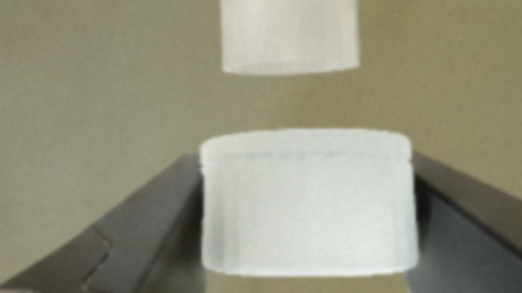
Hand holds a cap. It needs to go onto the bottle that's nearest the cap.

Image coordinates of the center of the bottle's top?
(290, 68)

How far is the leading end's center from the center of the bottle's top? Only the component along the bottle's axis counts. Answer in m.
0.0134 m

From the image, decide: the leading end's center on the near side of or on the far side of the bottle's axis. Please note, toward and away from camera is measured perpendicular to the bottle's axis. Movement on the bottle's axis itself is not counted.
near side

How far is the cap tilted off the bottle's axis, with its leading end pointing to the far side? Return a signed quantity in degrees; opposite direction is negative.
8

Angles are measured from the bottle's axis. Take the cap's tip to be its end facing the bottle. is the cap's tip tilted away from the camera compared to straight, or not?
yes

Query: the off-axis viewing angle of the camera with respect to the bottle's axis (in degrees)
84

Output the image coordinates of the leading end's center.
(303, 142)

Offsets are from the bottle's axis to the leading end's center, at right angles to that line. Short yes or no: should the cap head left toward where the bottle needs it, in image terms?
Yes

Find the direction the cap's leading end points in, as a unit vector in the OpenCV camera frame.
[-0.01, -0.98, 0.21]
